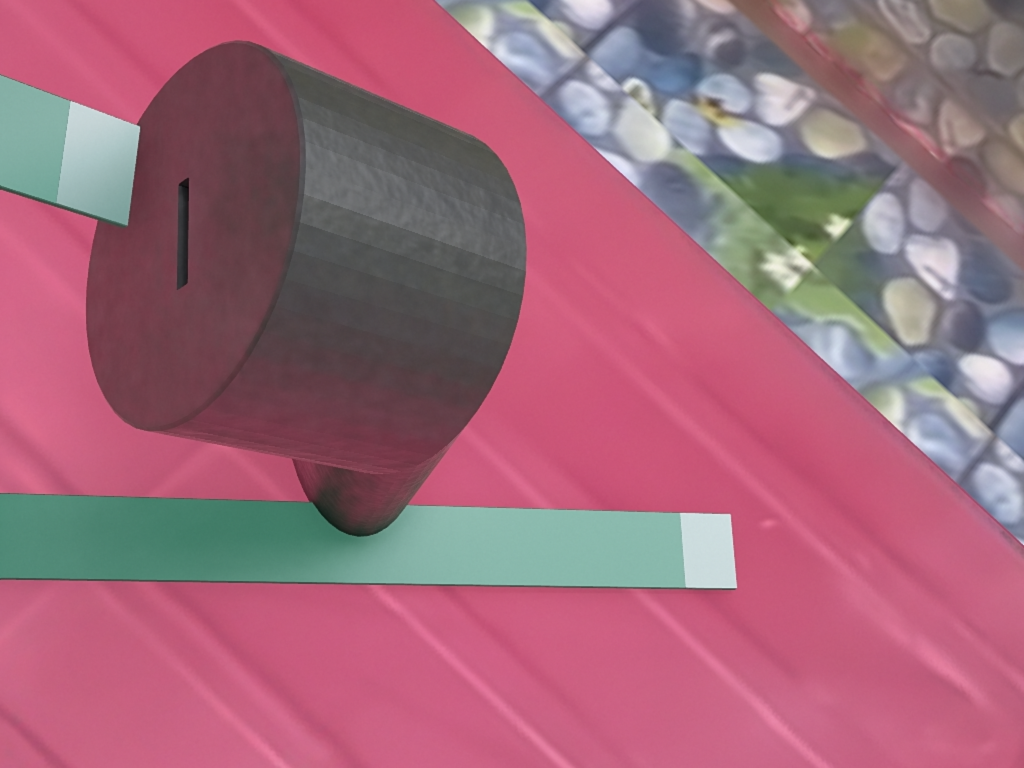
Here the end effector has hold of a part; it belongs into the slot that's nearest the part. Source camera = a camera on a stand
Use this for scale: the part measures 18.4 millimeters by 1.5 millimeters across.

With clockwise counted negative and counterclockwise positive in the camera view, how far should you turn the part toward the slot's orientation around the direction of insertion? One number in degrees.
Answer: +9°

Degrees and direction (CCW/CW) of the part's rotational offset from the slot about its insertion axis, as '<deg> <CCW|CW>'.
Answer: 9 CW

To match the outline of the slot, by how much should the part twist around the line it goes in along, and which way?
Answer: Anticlockwise, 9°.

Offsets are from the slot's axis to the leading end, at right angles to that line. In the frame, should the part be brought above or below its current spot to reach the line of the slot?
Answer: Below

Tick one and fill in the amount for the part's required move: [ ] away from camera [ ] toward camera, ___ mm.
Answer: Toward camera, 7.2 mm

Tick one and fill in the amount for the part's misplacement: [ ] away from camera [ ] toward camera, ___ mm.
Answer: Away from camera, 7.2 mm
